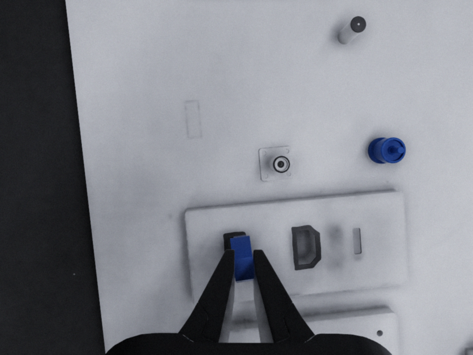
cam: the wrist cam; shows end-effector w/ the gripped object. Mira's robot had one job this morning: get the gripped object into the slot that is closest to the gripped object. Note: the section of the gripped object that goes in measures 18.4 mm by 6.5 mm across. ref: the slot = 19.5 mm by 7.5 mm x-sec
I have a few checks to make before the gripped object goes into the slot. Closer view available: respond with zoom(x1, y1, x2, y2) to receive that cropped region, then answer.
zoom(190, 210, 290, 310)
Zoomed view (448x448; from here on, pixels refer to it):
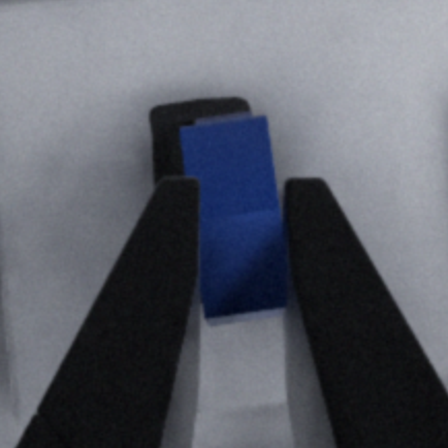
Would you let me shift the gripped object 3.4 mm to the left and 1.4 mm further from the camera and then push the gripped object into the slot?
Not yet. Tilt the gripped object's rear end 3° to the right, pivoting on its leading end. Turn it 4° clockwise, as seen from its rear end. Then make that move, and guide it straight in.
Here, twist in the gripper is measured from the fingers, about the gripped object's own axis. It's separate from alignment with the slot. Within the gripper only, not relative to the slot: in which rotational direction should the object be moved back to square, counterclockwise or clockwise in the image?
Clockwise
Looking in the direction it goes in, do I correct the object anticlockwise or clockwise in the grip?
clockwise
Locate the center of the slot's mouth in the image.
[207, 201]
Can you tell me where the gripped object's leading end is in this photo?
[235, 194]
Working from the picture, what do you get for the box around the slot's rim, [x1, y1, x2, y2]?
[167, 115, 246, 285]
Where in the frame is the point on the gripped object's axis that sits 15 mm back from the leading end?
[238, 230]
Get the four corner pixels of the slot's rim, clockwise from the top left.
[167, 122], [232, 115], [246, 279], [182, 285]
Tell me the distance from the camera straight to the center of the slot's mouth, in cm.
19.1 cm
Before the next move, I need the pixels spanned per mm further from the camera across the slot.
8.4
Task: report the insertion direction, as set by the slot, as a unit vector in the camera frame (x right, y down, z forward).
[-0.06, -0.06, 1.00]
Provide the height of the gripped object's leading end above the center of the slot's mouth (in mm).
5.0
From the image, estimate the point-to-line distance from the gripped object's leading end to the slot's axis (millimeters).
3.7
